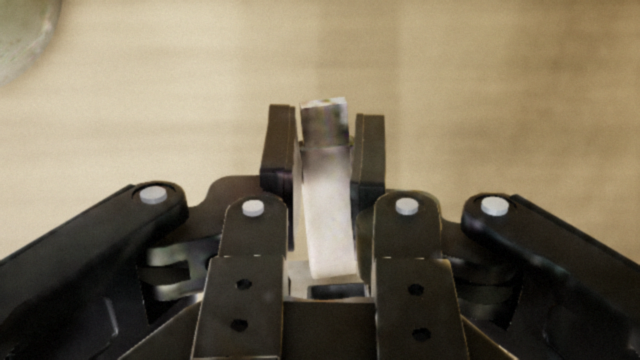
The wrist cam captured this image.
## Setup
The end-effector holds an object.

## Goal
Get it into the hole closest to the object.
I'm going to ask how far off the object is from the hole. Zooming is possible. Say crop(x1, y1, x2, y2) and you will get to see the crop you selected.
crop(220, 70, 470, 320)
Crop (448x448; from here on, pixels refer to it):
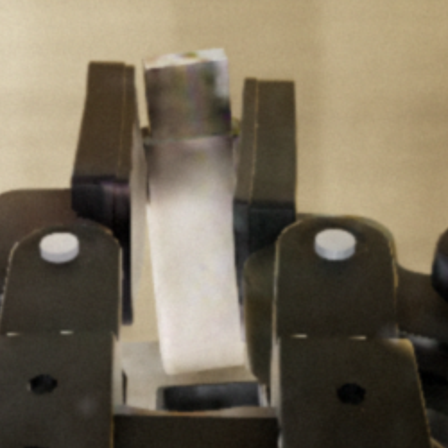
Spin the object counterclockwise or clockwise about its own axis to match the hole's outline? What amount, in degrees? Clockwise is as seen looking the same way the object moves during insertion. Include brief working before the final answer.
Across its leading end, its midline runs from (163, 368) to (253, 355)
Matched to the hole, that would run from (163, 363) to (254, 359)
So it's rolled about 9° counterclockwise
So: 9° clockwise
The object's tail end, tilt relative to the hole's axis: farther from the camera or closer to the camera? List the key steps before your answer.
If it were straight, the object would be seen about 51° from end-on
It's seen about 53° from end-on
Its tail end leans 53 - 51 = 2° farther from the camera, so its leading end points closer to the camera
So: Farther
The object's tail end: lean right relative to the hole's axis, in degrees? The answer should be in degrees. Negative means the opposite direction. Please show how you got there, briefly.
Leading end at (208, 361)
50 mm back along its center line: (187, 79)
If it were straight, that would be at (179, 85)
The difference has a component of 8.7 px right
At about 7.08 px/mm, that's 8.7 / 7.08 = 1.2 mm
Its tail end leans asin(1.2 / 50) = 1° that way, so its leading end points left
So: 1
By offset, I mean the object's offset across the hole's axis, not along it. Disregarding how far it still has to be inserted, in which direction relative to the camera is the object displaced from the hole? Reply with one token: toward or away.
away
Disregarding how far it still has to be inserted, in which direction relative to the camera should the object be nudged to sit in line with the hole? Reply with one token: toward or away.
toward
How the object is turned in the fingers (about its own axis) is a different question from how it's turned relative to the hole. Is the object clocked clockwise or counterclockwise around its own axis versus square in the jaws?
Counterclockwise
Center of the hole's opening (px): (212, 402)
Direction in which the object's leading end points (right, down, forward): [0.07, 0.87, 0.49]
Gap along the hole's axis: 3.3 mm
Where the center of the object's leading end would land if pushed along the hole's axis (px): (210, 377)
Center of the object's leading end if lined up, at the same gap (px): (210, 386)
